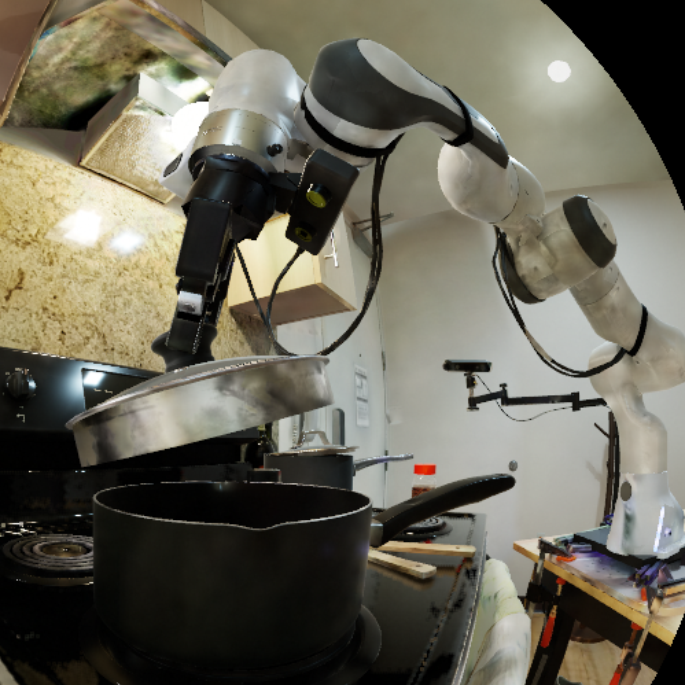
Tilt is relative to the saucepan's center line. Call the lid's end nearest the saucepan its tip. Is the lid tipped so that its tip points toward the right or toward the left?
Its tip points toward the right.

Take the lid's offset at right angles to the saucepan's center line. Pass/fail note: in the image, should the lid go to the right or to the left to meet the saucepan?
To the right

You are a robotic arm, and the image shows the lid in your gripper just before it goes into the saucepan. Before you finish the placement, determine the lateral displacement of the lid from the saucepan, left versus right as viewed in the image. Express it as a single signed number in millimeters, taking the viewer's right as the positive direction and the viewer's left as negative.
-20 mm

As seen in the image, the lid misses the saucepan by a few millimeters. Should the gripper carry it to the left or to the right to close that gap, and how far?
To the right, 20 mm
